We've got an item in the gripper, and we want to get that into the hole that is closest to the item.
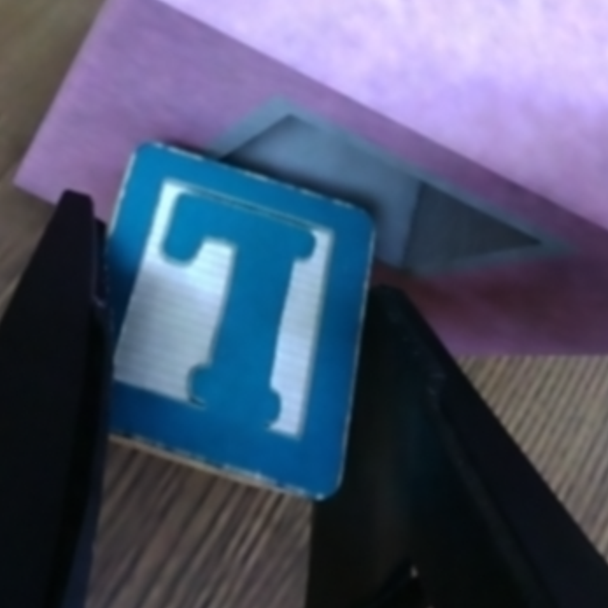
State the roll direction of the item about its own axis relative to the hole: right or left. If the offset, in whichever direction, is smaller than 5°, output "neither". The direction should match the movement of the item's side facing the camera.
left
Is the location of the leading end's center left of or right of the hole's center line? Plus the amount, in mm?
14.3 mm left
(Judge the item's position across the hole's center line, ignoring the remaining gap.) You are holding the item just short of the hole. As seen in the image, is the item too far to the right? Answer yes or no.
No
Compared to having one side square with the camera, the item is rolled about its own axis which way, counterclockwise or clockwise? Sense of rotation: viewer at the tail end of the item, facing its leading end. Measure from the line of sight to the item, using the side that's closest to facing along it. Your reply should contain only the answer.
clockwise
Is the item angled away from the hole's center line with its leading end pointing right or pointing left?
left
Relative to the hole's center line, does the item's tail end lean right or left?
right
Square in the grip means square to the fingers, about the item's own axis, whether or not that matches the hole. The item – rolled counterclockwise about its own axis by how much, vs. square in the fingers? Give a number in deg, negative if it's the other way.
7
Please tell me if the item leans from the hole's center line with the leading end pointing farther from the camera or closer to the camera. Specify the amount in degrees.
0°
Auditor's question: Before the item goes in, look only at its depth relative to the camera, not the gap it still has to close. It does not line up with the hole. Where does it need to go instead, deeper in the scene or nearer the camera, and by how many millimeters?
Nearer the camera, 10.5 mm
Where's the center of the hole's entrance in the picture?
[352, 202]
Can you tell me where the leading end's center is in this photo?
[232, 203]
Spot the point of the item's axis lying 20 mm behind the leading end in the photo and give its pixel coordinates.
[196, 361]
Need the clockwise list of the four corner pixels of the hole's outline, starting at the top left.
[202, 170], [289, 113], [544, 243], [399, 269]
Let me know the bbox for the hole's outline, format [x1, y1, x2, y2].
[202, 113, 544, 269]
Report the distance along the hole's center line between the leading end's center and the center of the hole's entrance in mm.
2.5 mm
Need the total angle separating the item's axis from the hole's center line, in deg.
7
